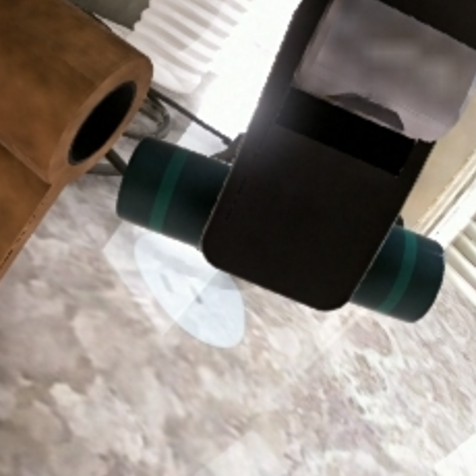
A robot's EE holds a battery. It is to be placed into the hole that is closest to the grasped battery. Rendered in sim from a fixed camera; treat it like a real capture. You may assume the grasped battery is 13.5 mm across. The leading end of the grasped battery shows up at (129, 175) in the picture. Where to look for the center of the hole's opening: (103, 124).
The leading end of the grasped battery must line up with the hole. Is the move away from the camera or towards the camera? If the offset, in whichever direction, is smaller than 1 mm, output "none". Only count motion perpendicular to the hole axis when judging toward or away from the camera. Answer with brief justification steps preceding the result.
Leading end at (129, 175), hole at (103, 124)
Gap along the axis ≈ 7.9 mm
Pushed straight in, it lands at (91, 144)
Its miss has a component of 3.6 px away from the camera
Scale that way ≈ 1.95 px/mm
Offset = 3.6 / 1.95 = 1.8 mm
Answer: towards
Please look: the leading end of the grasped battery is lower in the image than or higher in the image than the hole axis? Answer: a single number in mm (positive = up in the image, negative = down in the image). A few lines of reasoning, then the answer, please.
Leading end at (129, 175), hole at (103, 124)
Gap along the axis ≈ 7.9 mm
Pushed straight in, it lands at (91, 144)
Its miss has a component of 23.8 px down in the image
Scale that way ≈ 6.47 px/mm
Offset = 23.8 / 6.47 = 3.7 mm
Answer: -3.7
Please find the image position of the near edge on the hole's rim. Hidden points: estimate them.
(91, 113)
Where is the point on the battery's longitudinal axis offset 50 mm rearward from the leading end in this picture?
(428, 284)
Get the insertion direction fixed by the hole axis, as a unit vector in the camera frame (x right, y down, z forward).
[-0.77, -0.62, 0.15]
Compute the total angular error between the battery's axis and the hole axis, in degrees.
18 degrees
